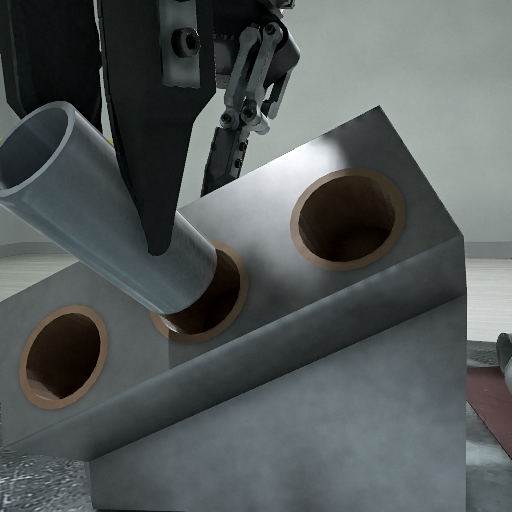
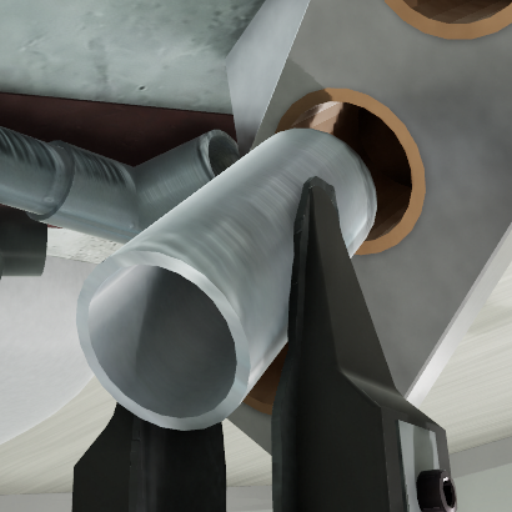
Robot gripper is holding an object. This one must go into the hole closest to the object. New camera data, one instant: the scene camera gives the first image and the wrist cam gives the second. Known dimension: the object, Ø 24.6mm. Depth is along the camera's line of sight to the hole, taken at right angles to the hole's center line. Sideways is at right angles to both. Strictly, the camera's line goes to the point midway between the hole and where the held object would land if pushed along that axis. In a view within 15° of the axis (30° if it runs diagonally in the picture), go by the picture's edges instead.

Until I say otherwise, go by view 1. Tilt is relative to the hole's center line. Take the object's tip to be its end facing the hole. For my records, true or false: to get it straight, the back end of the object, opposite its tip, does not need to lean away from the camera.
True

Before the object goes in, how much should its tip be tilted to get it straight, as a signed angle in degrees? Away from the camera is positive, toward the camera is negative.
+9.9°
